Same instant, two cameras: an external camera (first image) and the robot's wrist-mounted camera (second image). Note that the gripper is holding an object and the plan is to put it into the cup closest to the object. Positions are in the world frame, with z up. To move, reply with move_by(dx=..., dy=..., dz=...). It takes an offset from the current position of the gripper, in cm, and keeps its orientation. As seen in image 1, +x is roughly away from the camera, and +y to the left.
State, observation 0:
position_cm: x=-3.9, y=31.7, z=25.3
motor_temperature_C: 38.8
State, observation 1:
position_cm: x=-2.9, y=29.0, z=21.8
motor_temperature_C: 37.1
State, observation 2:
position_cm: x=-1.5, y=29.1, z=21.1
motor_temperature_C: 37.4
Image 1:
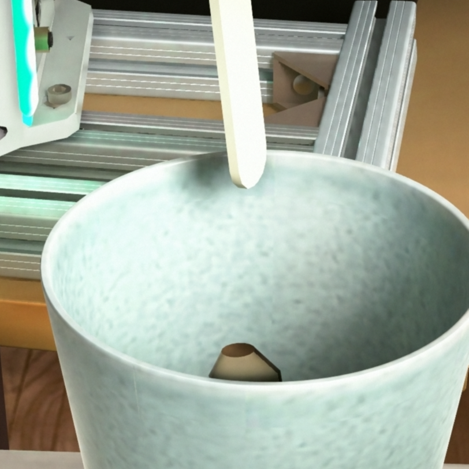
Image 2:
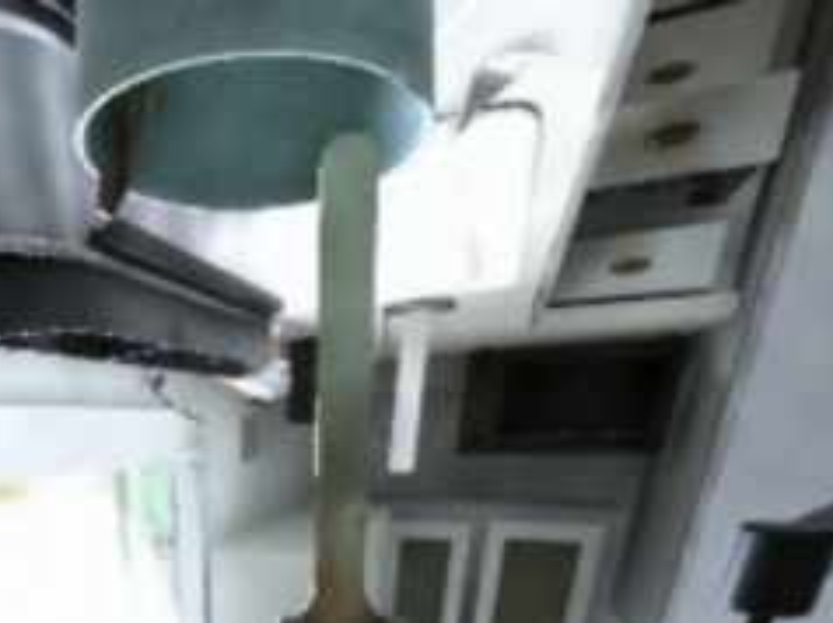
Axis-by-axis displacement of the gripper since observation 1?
x=1.4, y=0.1, z=-0.7
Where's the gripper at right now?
x=-1.5, y=29.1, z=21.1
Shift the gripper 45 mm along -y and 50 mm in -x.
move_by(dx=-5.0, dy=-4.5, dz=0.0)
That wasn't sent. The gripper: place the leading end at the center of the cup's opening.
move_by(dx=-2.6, dy=0.2, dz=-0.2)
